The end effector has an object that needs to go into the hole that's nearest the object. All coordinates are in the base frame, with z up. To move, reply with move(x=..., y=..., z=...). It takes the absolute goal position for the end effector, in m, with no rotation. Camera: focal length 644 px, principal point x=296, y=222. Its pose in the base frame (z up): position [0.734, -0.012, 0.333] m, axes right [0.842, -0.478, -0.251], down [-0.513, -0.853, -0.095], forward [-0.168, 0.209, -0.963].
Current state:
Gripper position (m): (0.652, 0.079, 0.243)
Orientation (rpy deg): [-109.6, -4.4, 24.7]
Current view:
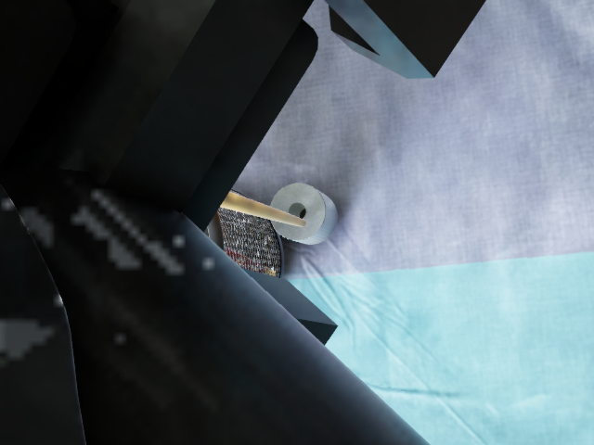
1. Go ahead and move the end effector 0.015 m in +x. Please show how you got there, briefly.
Now at (0.652, 0.079, 0.243)
Move by (0.015, 0.000, 0.000)
x: 0.652 + 0.015 = 0.667
y: 0.079 + 0.000 = 0.079
z: 0.243 + 0.000 = 0.243
Answer: move(x=0.667, y=0.079, z=0.243)
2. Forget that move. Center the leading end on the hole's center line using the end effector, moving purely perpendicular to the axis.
move(x=0.652, y=0.087, z=0.243)
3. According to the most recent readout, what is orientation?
[-109.6, -4.4, 24.7]
